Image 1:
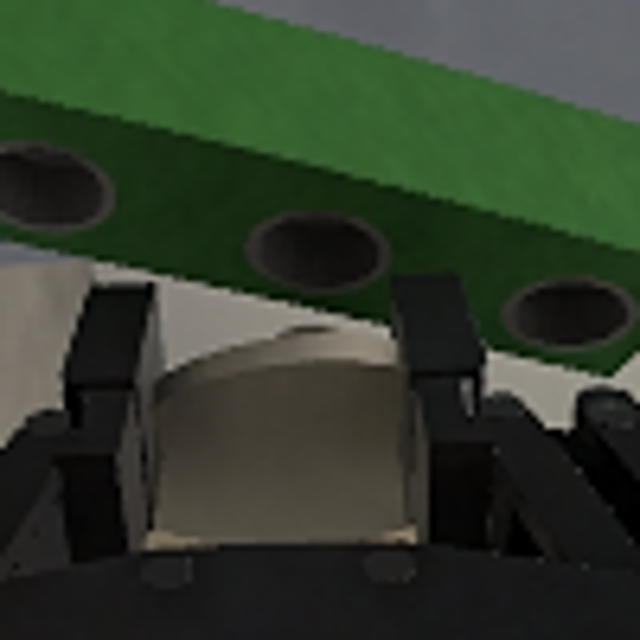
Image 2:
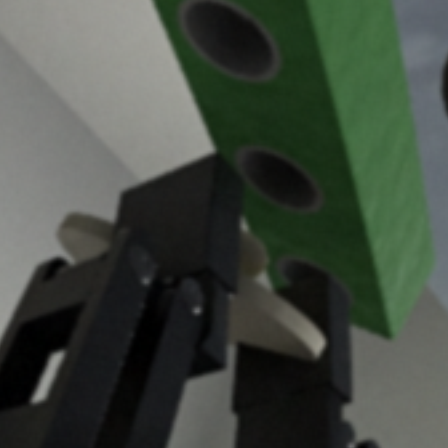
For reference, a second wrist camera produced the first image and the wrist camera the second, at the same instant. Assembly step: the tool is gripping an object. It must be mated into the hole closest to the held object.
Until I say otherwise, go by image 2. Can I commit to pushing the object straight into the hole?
No. Tilt the object's rear end 4° left and 4° towards the camera, pivoting on its leading end. Then push it straight in.
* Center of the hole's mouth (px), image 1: (318, 253)
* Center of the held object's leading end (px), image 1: (310, 339)
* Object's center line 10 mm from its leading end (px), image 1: (314, 415)
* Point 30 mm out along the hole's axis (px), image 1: (301, 479)
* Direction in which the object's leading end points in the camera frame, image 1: [-0.03, -0.88, 0.47]
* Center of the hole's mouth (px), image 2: (278, 180)
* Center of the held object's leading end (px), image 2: (242, 233)
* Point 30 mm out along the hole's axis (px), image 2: (185, 318)
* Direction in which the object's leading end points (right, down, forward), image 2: [0.49, -0.79, 0.37]
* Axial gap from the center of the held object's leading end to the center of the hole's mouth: 1.21 cm
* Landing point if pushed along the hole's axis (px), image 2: (277, 179)
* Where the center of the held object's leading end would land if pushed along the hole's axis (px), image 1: (317, 253)
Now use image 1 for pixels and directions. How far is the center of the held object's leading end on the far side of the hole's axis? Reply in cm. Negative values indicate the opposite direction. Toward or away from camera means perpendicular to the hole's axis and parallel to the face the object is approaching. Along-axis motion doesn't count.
0.00
